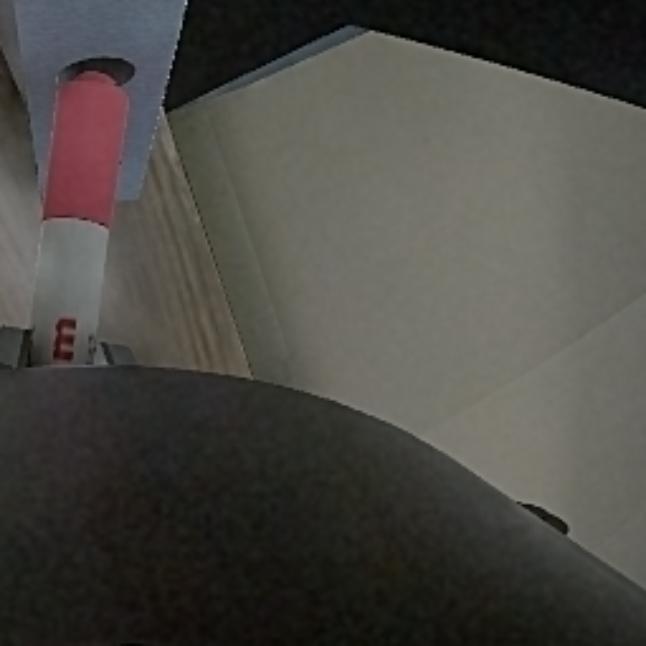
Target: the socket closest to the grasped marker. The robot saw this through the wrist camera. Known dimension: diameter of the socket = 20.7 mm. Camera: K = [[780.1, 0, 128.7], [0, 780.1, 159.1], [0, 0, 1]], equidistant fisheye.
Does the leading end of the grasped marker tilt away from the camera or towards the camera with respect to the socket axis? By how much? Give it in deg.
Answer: 1 deg away

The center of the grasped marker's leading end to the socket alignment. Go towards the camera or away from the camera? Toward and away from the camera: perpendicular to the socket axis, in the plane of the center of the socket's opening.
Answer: away

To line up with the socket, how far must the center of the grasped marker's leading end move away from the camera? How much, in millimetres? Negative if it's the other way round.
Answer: 4.3

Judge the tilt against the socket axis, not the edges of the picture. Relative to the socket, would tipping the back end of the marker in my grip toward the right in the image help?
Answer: Yes

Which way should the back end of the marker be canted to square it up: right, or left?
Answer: It should be canted right.
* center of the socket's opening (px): (95, 75)
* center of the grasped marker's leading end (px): (95, 79)
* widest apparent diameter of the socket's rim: 80 px
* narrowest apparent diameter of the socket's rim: 35 px
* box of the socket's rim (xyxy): [55, 57, 135, 93]
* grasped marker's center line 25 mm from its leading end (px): (82, 173)
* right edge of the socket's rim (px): (135, 70)
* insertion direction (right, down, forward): [-0.14, -0.93, 0.33]
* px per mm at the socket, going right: 3.9
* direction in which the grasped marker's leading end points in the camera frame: [0.11, -0.93, 0.34]
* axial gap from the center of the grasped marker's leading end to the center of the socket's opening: 3.1 mm
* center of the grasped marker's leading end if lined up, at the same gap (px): (97, 86)
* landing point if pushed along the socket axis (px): (94, 68)
